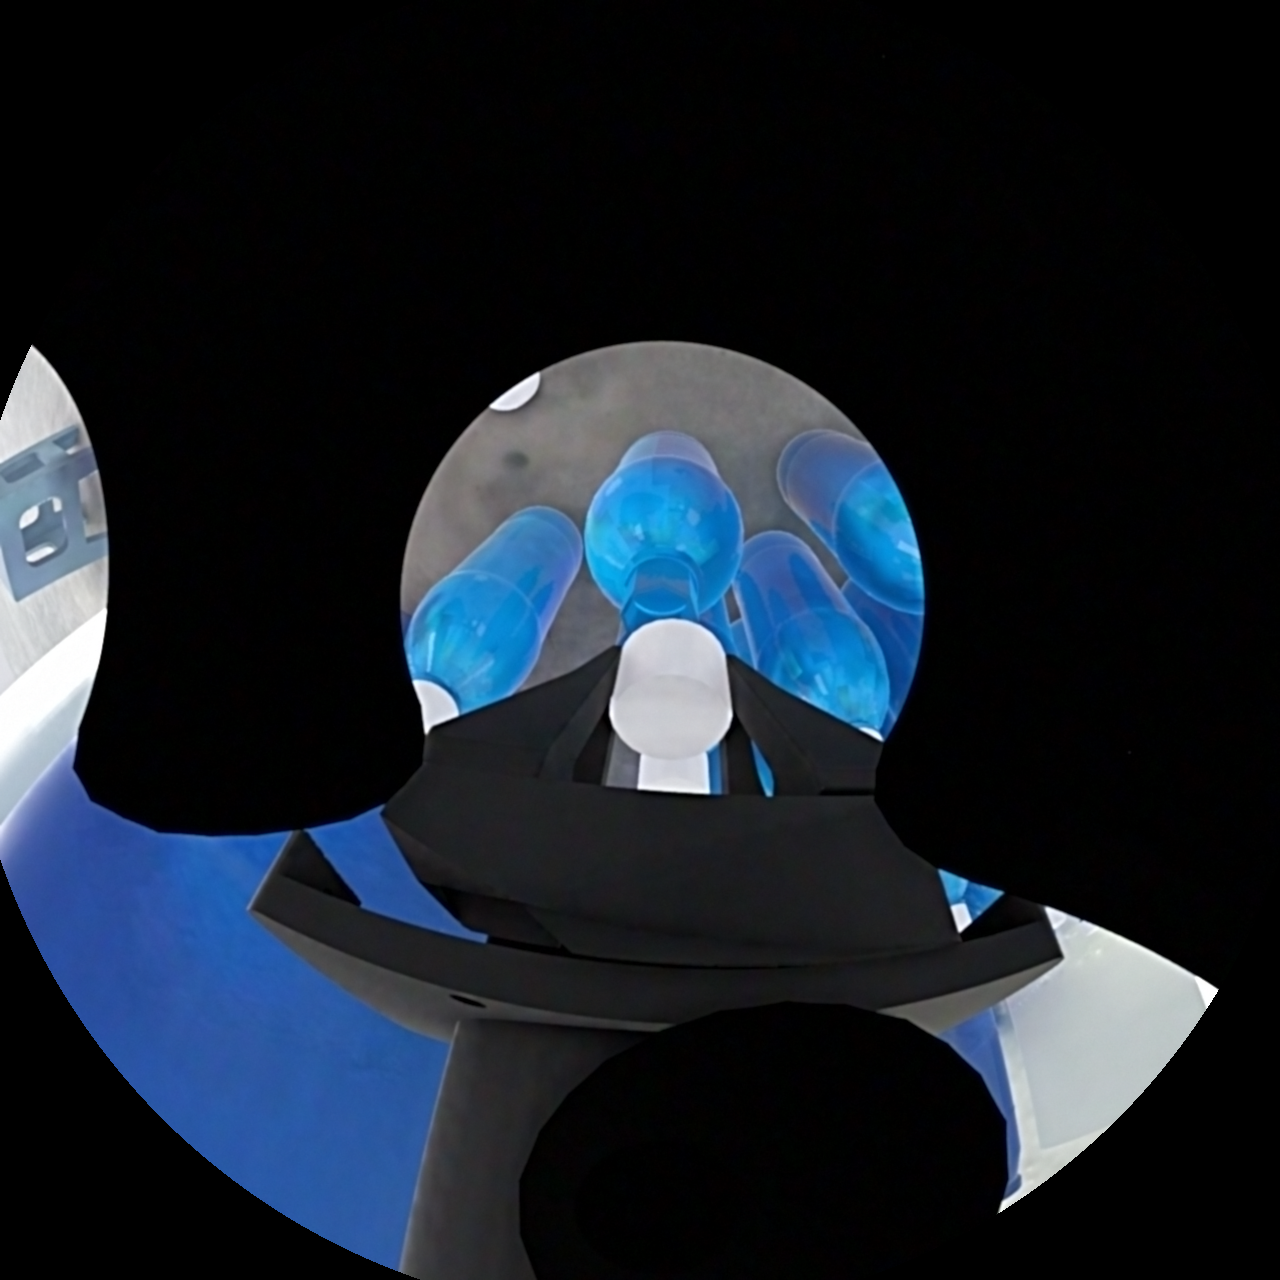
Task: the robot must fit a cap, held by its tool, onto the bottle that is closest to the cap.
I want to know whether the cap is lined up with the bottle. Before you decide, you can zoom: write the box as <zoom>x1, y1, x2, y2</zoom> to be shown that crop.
<zoom>540, 560, 760, 780</zoom>
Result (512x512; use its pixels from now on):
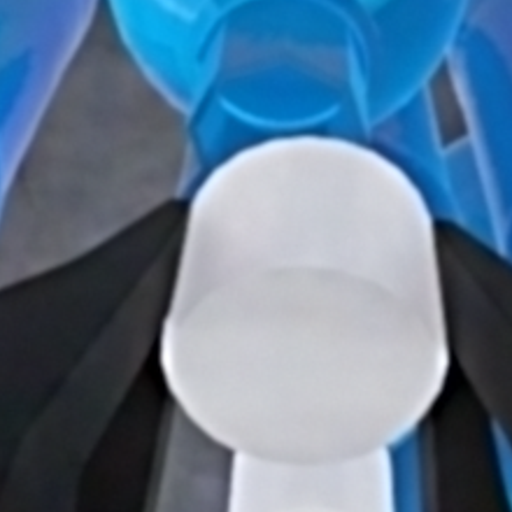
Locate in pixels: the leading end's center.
(308, 246)
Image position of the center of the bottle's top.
(278, 137)
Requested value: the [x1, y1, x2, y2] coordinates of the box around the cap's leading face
[185, 137, 432, 341]
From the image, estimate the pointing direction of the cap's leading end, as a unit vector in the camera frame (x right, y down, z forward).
[0.08, -0.52, 0.85]
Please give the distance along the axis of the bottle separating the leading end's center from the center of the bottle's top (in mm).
19 mm
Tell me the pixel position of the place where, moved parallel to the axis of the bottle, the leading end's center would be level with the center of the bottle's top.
(309, 168)
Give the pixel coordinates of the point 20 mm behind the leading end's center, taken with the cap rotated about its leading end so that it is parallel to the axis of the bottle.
(307, 347)
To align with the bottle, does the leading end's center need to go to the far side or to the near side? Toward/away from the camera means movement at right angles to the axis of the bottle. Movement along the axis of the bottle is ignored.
near side
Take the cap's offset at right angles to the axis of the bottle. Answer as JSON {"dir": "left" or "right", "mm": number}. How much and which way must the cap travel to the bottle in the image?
{"dir": "left", "mm": 5}
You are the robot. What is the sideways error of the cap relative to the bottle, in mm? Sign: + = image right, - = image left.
+5 mm
